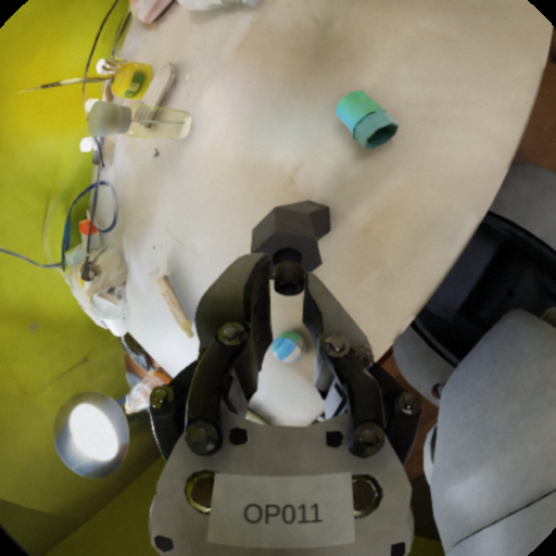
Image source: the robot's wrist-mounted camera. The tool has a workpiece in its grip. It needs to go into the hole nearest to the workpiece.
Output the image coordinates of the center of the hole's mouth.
[287, 259]
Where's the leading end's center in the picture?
[289, 270]
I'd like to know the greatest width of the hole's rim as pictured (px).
30 px
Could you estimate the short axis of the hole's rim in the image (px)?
22 px
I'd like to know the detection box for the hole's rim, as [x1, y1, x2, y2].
[272, 247, 302, 270]
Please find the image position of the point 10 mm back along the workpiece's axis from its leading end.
[288, 286]
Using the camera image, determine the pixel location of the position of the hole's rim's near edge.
[286, 247]
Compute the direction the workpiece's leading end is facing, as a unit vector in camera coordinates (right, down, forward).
[0.05, -0.80, 0.60]
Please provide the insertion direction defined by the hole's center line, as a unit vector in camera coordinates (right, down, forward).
[-0.03, -0.71, 0.70]
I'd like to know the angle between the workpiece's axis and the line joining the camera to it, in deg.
51 degrees
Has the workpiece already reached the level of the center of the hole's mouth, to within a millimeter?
no
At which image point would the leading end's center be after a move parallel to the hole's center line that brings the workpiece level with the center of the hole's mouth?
[287, 252]
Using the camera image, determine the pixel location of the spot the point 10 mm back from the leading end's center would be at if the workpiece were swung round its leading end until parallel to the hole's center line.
[290, 285]
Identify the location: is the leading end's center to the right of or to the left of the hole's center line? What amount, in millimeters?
right, 0.4 mm
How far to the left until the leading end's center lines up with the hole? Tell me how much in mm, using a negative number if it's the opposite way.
+0.4
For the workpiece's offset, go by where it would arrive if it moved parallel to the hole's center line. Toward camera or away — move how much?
5.0 mm away from the camera.
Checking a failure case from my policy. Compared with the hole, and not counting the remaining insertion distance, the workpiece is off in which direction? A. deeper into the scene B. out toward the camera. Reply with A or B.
B
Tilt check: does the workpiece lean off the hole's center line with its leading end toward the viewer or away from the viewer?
toward
